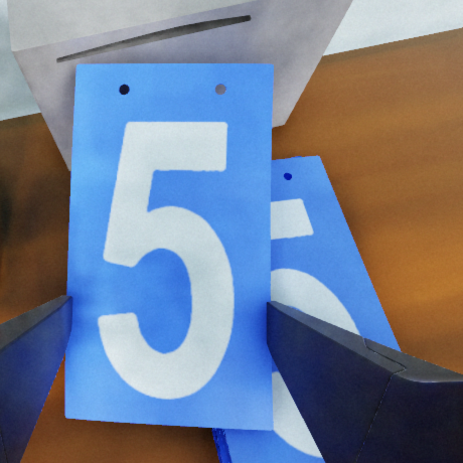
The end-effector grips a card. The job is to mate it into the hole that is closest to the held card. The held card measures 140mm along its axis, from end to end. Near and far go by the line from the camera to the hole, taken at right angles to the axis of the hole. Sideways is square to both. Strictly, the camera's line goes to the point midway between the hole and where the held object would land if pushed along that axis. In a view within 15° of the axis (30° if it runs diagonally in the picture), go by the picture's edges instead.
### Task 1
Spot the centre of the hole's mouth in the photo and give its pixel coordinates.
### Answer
(153, 36)

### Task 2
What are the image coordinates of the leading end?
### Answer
(172, 61)

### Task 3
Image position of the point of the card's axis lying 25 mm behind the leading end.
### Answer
(171, 122)

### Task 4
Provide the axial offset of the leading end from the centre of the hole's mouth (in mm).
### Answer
12.9

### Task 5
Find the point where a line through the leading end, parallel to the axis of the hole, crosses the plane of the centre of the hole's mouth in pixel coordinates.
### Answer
(164, 39)

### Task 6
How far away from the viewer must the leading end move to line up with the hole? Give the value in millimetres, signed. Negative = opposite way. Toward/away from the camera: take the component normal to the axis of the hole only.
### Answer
-3.4

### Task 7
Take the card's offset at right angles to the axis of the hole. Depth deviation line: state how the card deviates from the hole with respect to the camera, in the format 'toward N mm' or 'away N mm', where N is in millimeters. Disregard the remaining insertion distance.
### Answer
away 3.4 mm

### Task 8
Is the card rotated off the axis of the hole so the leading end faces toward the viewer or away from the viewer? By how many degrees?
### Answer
10° toward

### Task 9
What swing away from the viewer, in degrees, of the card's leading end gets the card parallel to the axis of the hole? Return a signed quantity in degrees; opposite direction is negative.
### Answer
10

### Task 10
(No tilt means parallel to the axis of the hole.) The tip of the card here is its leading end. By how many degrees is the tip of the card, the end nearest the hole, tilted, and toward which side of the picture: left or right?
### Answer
18° to the right

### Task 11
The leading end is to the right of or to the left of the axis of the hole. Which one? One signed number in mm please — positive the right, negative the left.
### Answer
3.6

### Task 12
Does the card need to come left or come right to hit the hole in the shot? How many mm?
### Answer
Left, 3.6 mm
